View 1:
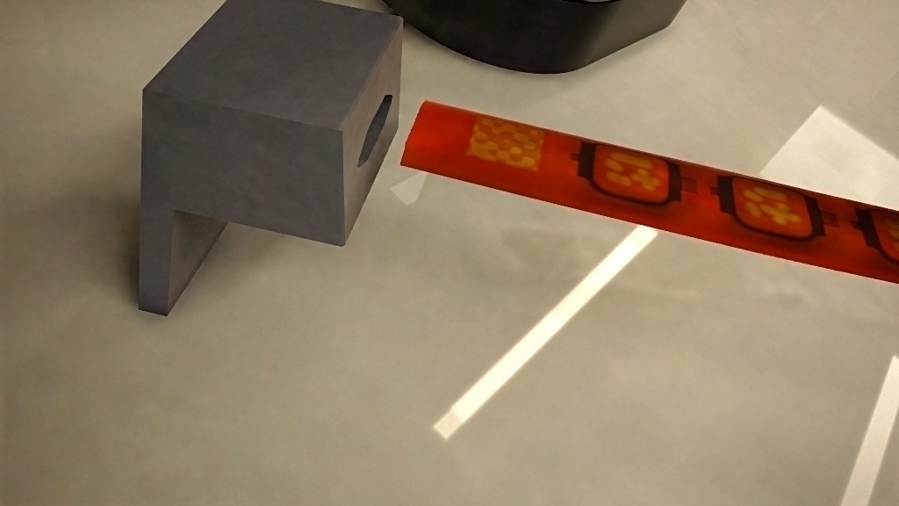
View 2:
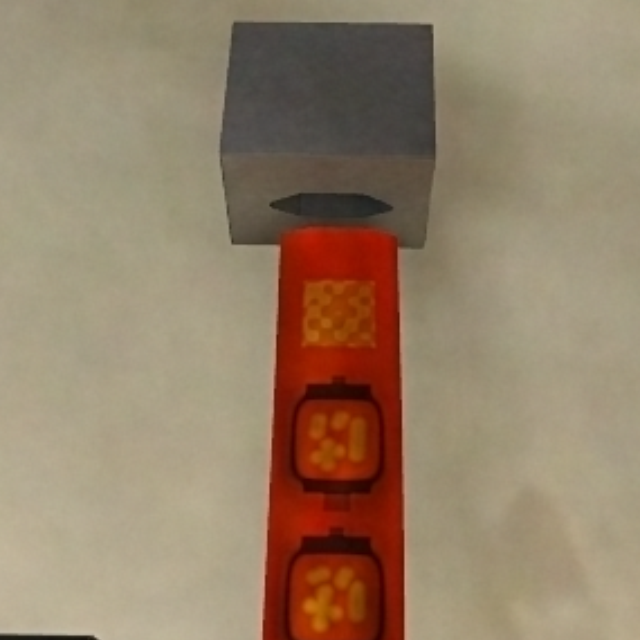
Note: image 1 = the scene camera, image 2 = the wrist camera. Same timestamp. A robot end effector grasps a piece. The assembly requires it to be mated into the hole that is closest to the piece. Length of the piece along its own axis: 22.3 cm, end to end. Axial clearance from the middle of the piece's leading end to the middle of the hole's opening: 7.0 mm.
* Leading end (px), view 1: (412, 129)
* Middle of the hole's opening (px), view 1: (376, 127)
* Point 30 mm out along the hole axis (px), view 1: (525, 159)
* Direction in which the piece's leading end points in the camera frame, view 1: [-0.97, -0.24, 0.03]
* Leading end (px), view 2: (338, 233)
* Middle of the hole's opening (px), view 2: (331, 205)
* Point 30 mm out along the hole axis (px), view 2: (326, 337)
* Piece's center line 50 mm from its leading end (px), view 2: (335, 480)
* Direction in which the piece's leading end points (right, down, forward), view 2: [0.03, -0.89, 0.45]
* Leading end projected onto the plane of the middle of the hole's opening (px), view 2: (339, 204)
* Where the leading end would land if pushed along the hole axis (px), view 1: (378, 122)
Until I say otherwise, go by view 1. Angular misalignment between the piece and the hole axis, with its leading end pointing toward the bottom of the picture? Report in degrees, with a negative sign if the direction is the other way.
-2
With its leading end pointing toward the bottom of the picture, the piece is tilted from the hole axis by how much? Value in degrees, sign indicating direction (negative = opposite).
-2
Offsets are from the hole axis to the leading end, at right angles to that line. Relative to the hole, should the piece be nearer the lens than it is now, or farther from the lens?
Nearer
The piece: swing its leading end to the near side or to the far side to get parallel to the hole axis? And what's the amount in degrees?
Far side, 2°
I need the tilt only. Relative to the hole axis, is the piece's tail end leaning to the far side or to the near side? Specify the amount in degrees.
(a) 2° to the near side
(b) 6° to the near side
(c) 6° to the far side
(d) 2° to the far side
d
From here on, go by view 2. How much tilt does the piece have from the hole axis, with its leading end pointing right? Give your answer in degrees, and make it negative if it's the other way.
-1
